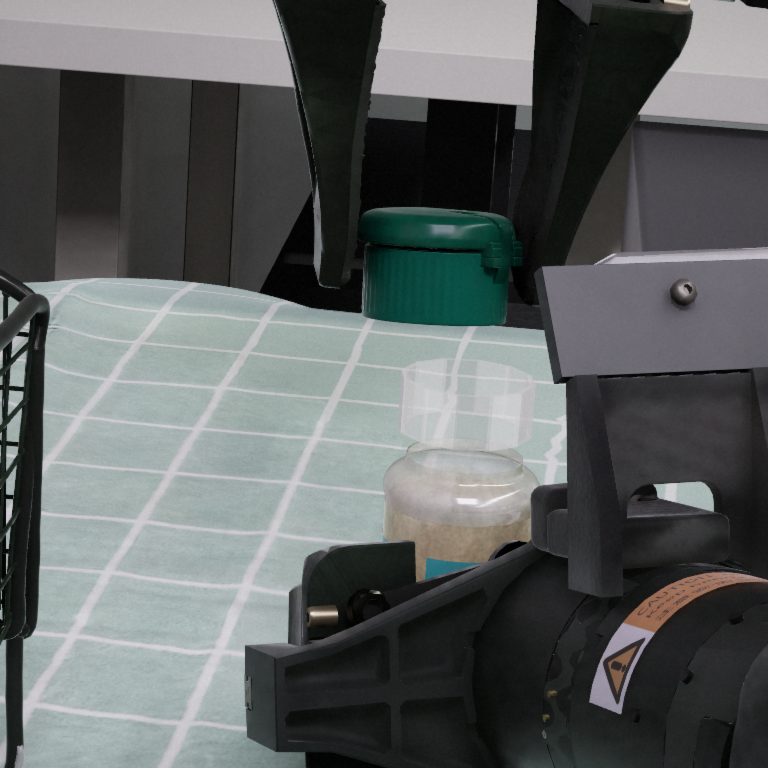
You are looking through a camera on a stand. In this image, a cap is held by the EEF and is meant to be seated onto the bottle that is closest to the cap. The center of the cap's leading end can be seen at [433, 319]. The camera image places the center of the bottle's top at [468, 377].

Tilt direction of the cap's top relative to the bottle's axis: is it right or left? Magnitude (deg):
Left, 1°
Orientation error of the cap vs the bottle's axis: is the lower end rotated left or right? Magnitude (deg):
Right, 1°
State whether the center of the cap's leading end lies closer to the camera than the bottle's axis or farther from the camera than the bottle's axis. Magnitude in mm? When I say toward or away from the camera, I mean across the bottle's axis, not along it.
Farther, 1.3 mm
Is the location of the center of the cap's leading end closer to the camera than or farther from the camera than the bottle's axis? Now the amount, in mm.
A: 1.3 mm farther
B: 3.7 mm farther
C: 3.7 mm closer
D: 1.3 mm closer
A
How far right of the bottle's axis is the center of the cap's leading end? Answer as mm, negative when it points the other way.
-8.9
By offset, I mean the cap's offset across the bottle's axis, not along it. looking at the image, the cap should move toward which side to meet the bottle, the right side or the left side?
the right side
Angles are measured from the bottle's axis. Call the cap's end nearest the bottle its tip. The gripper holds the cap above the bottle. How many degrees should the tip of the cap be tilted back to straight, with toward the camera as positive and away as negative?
-10°
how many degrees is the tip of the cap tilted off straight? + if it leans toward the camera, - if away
+10°
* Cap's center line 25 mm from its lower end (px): [439, 211]
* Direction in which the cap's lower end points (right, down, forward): [-0.05, 0.99, 0.11]
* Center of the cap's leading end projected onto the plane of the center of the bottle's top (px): [429, 372]
